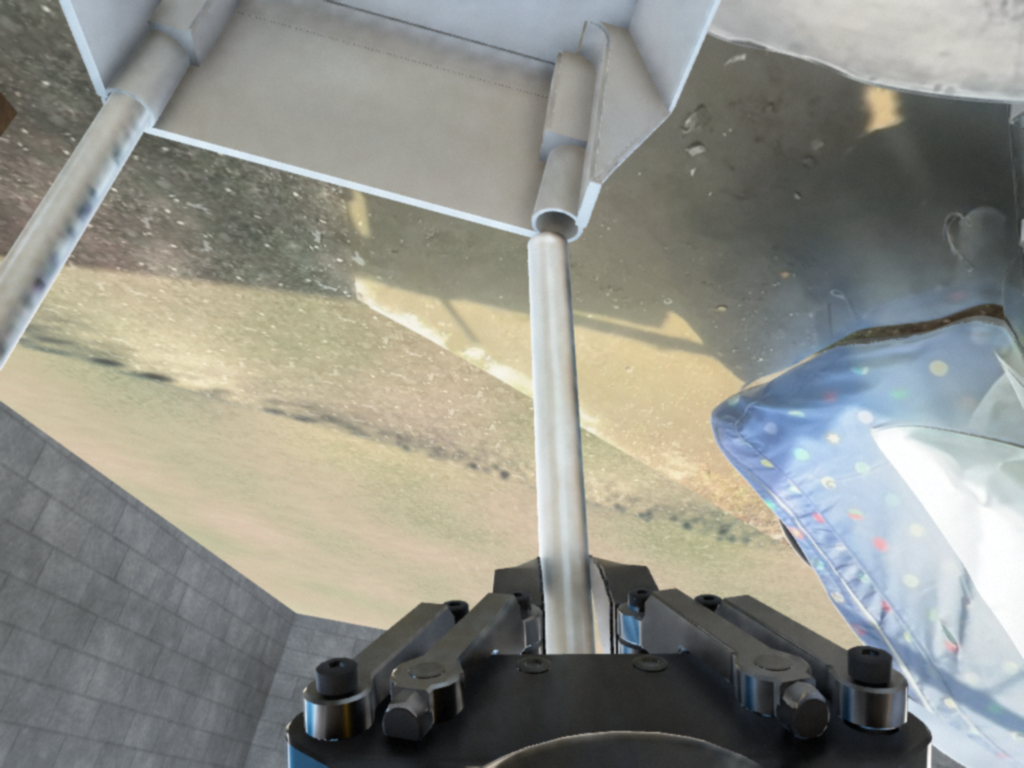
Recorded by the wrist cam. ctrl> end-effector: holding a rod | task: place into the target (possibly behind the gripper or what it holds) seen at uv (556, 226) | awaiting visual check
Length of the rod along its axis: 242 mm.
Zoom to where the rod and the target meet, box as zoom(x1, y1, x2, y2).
zoom(460, 160, 650, 350)
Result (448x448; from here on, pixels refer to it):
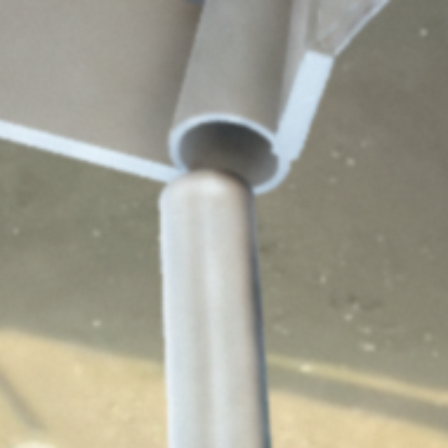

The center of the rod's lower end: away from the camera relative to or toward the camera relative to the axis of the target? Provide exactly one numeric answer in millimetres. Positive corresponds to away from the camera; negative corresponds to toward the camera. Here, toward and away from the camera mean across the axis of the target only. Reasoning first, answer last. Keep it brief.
Leading end at (207, 198), target at (228, 156)
Gap along the axis ≈ 3.9 mm
Pushed straight in, it lands at (212, 178)
Its miss has a component of 25.3 px away from the camera
Scale that way ≈ 4.29 px/mm
Offset = 25.3 / 4.29 = 5.9 mm
Answer: 5.9

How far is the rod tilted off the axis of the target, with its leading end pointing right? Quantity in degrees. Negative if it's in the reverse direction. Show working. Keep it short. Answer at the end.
Leading end at (207, 198)
30 mm back along its center line: (215, 365)
If it were straight, that would be at (166, 361)
The difference has a component of 49.0 px right
At about 7.02 px/mm, that's 49.0 / 7.02 = 7.0 mm
Its back end leans asin(7.0 / 30) = 13° that way, so its leading end points left
Answer: -13
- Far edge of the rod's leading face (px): (200, 227)
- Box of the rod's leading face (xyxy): [159, 167, 254, 227]
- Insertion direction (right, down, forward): [0.21, -0.86, 0.47]
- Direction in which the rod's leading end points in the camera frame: [-0.02, -0.88, 0.48]
